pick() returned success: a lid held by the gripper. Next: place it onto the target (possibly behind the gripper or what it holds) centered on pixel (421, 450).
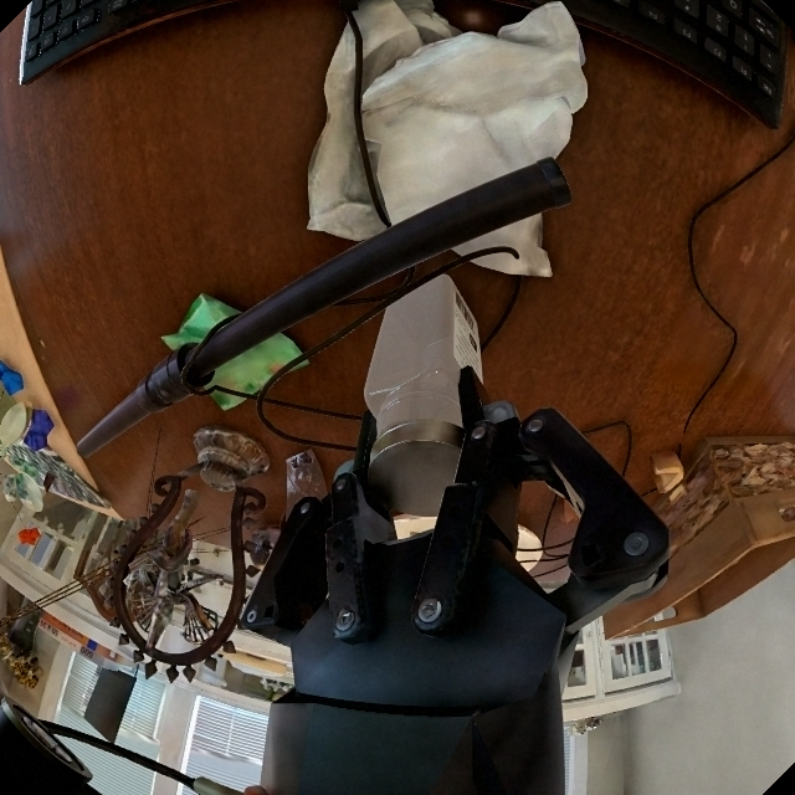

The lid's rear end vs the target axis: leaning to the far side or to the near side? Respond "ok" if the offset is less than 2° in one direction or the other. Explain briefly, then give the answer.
If it were straight, the lid would be seen about 52° from end-on
It's seen about 46° from end-on
Its rear end leans 52 - 46 = 6° to the near side, so its leading end points to the far side
=> Near side
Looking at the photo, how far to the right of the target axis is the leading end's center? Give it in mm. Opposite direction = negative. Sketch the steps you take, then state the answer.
Leading end at (427, 462), target at (421, 450)
Gap along the axis ≈ 3.9 mm
Pushed straight on, it lands at (428, 455)
Its miss has a component of 6.5 px right
Scale that way ≈ 2.55 px/mm
Offset = 6.5 / 2.55 = 2.5 mm
=> 2.5
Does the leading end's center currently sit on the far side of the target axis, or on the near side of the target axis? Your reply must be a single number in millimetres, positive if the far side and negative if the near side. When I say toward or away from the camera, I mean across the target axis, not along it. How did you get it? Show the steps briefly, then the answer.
Leading end at (427, 462), target at (421, 450)
Gap along the axis ≈ 3.9 mm
Pushed straight on, it lands at (428, 455)
Its miss has a component of 4.5 px to the far side
Scale that way ≈ 1.6 px/mm
Offset = 4.5 / 1.6 = 2.8 mm
=> 2.8
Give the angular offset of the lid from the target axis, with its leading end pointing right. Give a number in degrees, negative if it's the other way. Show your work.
Leading end at (427, 462)
10 mm back along its center line: (426, 482)
If it were straight, that would be at (426, 483)
The difference has a component of 0.5 px left
At about 2.7 px/mm, that's 0.5 / 2.7 = 0.2 mm
Its rear end leans asin(0.2 / 10) = 1° that way, so its leading end points right
=> 1
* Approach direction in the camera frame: [0.09, -0.67, 0.73]
